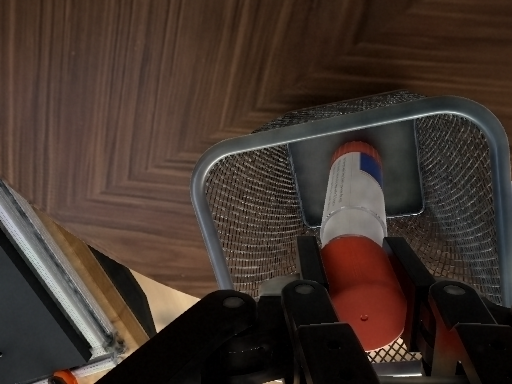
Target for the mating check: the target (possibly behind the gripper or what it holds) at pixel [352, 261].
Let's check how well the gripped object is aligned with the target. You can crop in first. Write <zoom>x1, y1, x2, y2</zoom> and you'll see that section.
<zoom>250, 190, 420, 360</zoom>
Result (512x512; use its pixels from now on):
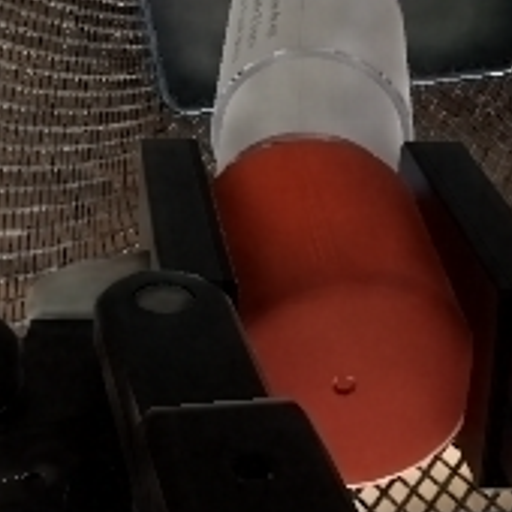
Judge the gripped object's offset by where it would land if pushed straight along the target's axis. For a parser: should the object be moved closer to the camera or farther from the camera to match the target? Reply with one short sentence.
It should be moved farther from the camera.
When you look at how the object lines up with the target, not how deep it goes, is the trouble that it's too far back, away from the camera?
No
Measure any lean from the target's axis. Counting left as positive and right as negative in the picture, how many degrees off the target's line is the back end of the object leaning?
-10°
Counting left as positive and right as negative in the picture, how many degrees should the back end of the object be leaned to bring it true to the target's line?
10°
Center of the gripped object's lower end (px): (302, 241)
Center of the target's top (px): (307, 216)
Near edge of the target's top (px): (310, 130)
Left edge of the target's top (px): (209, 209)
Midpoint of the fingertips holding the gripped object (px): (294, 218)
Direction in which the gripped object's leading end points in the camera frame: [0.02, -0.39, 0.92]
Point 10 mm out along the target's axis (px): (305, 263)
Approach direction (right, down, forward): [0.20, -0.41, 0.89]
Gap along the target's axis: 7.8 mm
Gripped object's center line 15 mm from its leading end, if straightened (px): (299, 321)
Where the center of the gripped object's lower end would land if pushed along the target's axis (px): (304, 204)
